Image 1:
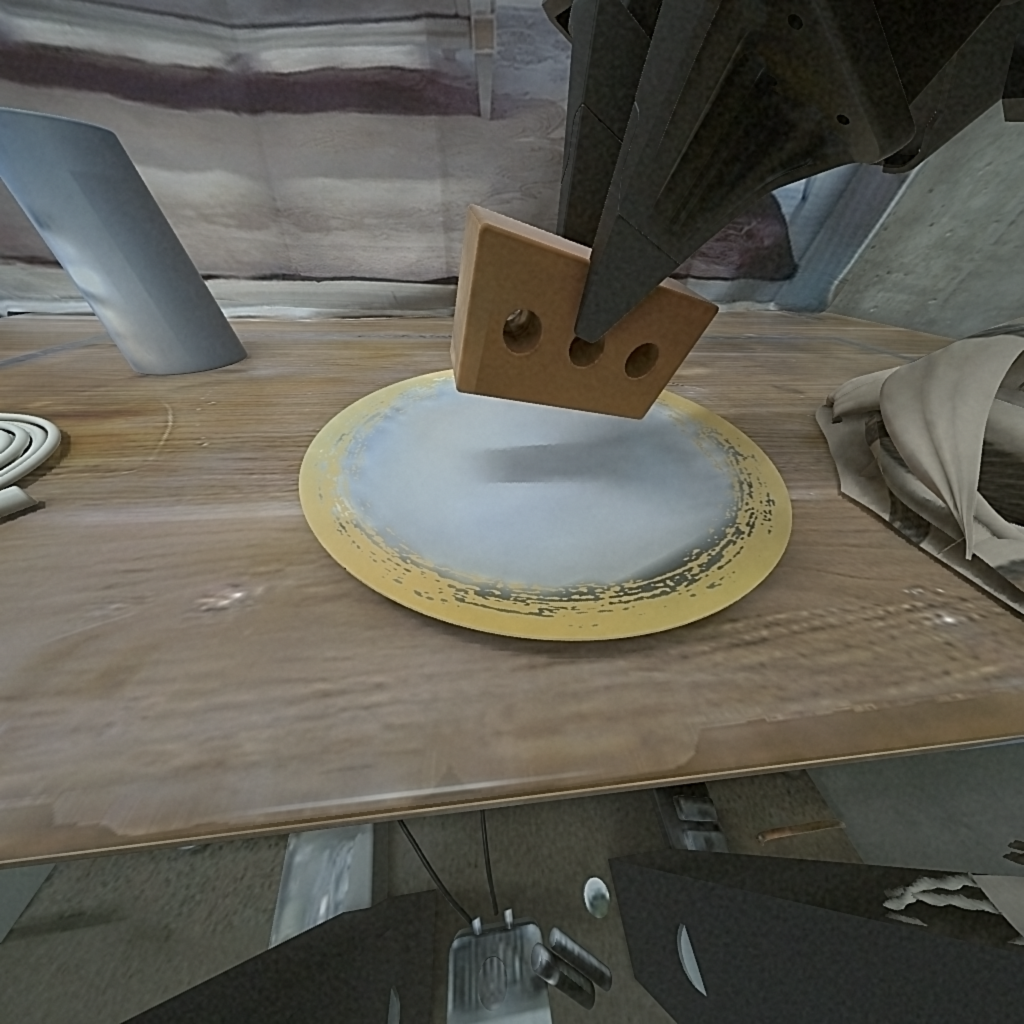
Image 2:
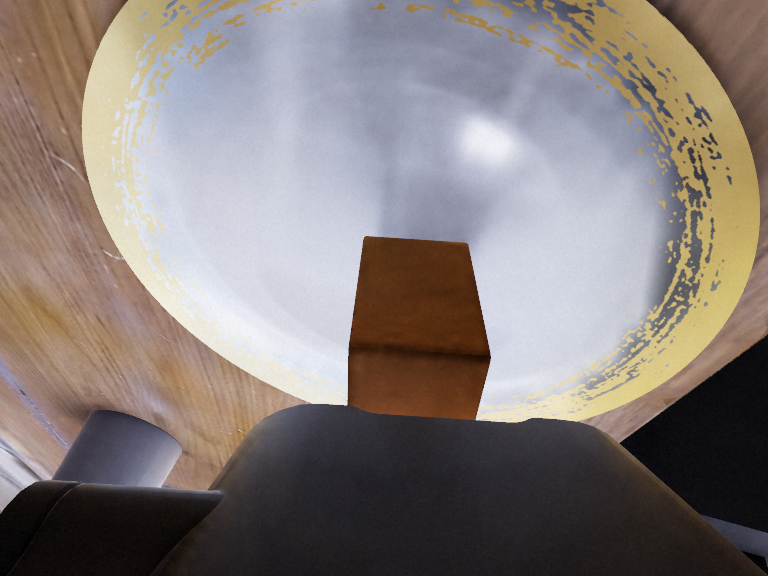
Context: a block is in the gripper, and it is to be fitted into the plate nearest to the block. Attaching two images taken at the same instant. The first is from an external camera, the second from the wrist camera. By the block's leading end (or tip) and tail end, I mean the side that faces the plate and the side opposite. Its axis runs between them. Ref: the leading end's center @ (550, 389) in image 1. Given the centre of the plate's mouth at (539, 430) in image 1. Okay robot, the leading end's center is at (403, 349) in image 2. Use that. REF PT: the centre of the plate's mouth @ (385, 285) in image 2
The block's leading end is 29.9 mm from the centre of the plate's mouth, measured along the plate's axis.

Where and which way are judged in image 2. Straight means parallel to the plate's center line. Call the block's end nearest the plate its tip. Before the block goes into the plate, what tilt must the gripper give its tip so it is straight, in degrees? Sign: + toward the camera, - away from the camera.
+14°
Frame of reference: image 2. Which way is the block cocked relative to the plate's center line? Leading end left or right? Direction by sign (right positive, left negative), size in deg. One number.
-8
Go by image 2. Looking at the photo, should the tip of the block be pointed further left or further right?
It should be pointed further right.
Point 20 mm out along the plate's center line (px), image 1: (542, 398)
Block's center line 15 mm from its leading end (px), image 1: (562, 360)
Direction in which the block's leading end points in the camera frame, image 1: [-0.28, 0.62, 0.73]
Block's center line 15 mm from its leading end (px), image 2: (403, 378)
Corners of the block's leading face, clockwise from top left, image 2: (363, 233), (468, 240), (433, 434), (356, 429)
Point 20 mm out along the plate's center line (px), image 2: (375, 321)
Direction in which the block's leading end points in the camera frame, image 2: [0.04, -0.59, 0.81]
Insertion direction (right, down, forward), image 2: [0.22, -0.73, 0.65]
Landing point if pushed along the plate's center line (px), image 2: (417, 292)
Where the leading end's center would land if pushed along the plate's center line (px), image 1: (544, 441)
